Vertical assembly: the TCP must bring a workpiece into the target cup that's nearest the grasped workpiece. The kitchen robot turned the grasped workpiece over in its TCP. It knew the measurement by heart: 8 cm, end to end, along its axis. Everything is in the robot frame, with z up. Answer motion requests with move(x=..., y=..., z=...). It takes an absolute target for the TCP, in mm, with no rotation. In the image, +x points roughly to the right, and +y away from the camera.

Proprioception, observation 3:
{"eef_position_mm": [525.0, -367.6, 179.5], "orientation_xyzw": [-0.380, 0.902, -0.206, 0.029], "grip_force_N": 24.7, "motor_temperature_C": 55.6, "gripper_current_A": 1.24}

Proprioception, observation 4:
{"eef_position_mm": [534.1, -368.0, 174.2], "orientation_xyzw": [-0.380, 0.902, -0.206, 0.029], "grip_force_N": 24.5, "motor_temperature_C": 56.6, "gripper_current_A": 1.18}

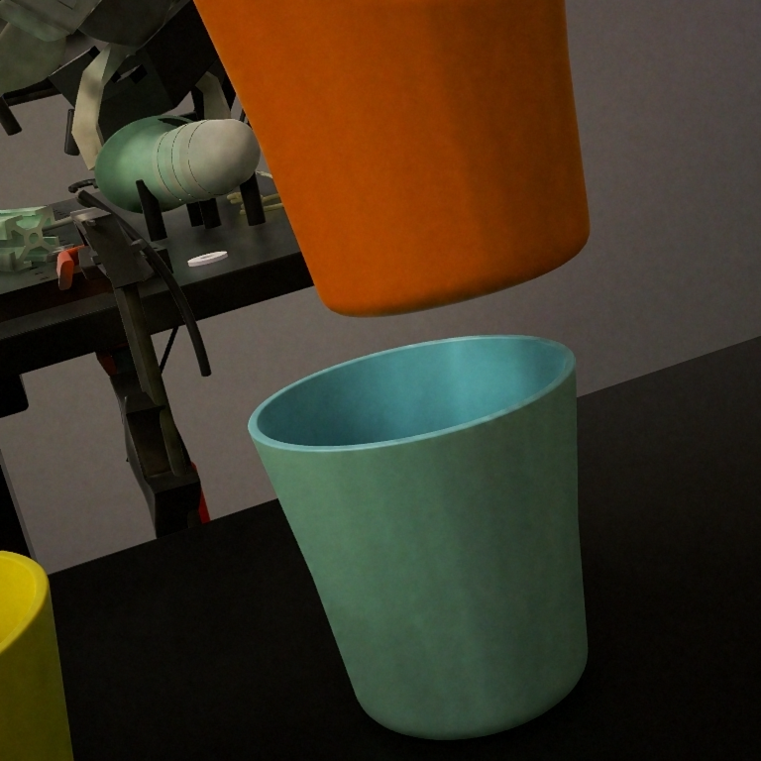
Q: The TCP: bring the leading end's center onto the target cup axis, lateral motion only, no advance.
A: move(x=520.7, y=-350.0, z=174.2)

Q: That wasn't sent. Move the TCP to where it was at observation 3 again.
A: move(x=525.0, y=-367.6, z=179.5)
